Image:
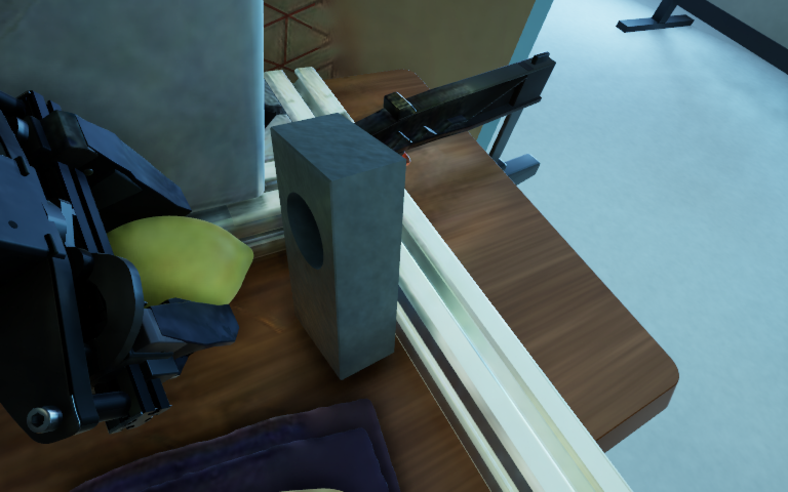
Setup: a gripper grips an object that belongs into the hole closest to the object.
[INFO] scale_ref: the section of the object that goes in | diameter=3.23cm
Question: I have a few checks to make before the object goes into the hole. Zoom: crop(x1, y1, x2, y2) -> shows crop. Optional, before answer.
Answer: crop(90, 90, 340, 340)
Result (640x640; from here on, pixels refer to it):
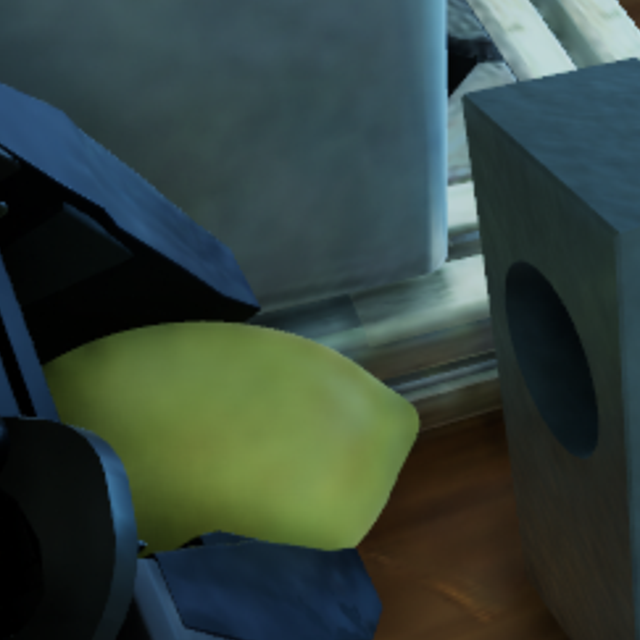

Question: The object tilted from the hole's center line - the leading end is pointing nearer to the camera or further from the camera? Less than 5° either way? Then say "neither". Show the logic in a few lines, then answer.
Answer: If it were straight, the object would be seen about 78° from end-on
It's seen about 67° from end-on
Its back end leans 78 - 67 = 11° nearer to the camera, so its leading end points further from the camera
So: further

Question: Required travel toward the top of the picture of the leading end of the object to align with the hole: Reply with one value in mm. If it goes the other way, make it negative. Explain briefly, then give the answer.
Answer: Leading end at (416, 417), hole at (550, 361)
Gap along the axis ≈ 23.1 mm
Pushed straight in, it lands at (555, 369)
Its miss has a component of 9.4 px toward the bottom of the picture
Scale that way ≈ 6.19 px/mm
Offset = 9.4 / 6.19 = 1.5 mm
So: 1.5

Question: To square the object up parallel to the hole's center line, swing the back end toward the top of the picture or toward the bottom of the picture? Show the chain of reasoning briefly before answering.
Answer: Leading end at (416, 417)
30 mm back along its center line: (210, 469)
If it were straight, that would be at (209, 488)
The difference has a component of 18.2 px toward the top of the picture
At about 7.27 px/mm, that's 18.2 / 7.27 = 2.5 mm
Its back end leans asin(2.5 / 30) = 5° that way, so its leading end points toward the bottom of the picture
So: down
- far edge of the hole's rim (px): (520, 371)
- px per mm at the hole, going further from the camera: 2.0
